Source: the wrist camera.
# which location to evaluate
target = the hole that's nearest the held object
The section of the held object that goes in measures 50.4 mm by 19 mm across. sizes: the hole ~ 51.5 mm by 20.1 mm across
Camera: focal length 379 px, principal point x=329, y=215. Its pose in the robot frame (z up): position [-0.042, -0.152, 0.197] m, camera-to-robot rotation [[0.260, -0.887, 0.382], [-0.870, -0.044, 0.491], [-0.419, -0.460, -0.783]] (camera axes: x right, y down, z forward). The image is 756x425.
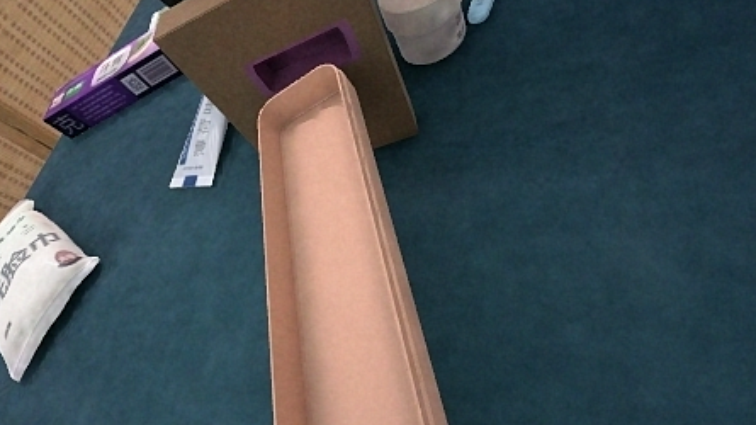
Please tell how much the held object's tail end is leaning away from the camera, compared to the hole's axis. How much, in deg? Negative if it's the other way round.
-1.7

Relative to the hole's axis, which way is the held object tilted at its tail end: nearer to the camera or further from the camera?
nearer

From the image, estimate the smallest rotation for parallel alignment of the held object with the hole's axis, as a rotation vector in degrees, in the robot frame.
[0, 1, -5]

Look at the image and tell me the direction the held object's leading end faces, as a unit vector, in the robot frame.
[0.91, 0.42, 0.02]

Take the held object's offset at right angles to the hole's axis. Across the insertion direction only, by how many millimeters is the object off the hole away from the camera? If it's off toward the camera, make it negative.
+4 mm

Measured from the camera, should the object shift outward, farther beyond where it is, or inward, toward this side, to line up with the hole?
Inward

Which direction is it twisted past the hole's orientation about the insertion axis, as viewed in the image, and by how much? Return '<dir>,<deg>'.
counterclockwise,8.2

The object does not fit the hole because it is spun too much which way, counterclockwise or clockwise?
counterclockwise

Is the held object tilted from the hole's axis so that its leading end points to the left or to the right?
left

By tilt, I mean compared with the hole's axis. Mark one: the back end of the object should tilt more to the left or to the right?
left

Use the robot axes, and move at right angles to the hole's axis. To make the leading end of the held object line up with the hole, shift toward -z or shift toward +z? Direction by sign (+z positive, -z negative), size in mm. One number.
4

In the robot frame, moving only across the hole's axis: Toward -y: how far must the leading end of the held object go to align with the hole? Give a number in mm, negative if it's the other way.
2
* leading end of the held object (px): x=304, y=93
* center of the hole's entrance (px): x=302, y=62
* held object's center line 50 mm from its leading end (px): x=315, y=167
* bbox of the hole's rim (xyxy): [250, 25, 354, 93]
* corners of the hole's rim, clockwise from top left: x=250, y=66, x=339, y=25, x=354, y=57, x=271, y=93
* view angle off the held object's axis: 38.9°
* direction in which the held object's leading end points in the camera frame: [-0.14, -0.83, 0.54]
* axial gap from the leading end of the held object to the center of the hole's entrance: 19 mm
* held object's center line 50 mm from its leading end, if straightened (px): x=305, y=169
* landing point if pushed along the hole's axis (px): x=303, y=69
